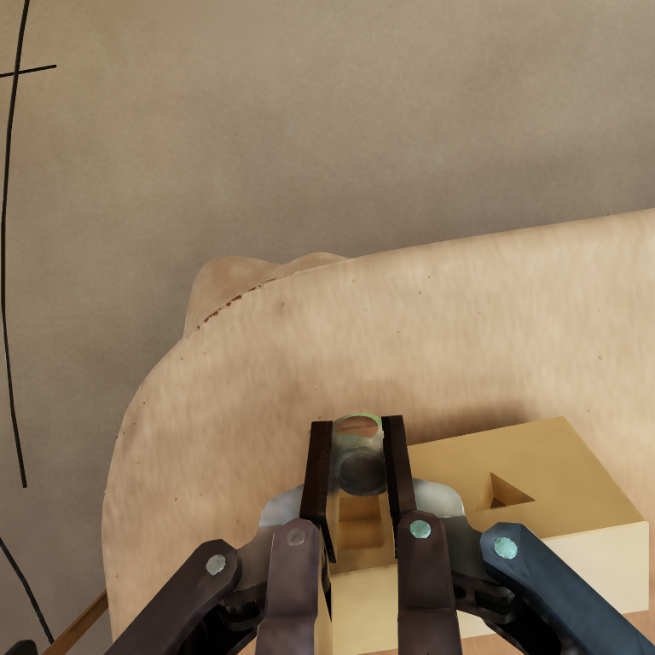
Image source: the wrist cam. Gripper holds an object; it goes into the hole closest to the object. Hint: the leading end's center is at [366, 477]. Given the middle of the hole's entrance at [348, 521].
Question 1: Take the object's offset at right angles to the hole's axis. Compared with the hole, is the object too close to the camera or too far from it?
Too far
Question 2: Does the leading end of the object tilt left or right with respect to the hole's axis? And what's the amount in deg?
1.4 degrees left
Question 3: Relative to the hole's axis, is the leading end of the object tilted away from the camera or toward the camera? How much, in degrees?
0.5 degrees toward
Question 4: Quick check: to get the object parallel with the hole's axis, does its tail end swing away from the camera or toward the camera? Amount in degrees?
0.5 degrees toward
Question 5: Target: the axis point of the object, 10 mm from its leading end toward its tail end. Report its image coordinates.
[360, 452]
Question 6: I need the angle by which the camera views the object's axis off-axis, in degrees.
51.1
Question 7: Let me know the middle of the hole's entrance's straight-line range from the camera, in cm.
17.7 cm
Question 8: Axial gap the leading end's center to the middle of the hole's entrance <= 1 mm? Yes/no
no
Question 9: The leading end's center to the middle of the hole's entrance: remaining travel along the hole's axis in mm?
14 mm
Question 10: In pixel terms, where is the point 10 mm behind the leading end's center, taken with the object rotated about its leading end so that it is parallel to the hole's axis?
[360, 452]
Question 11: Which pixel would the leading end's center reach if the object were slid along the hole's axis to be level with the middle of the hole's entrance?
[375, 511]
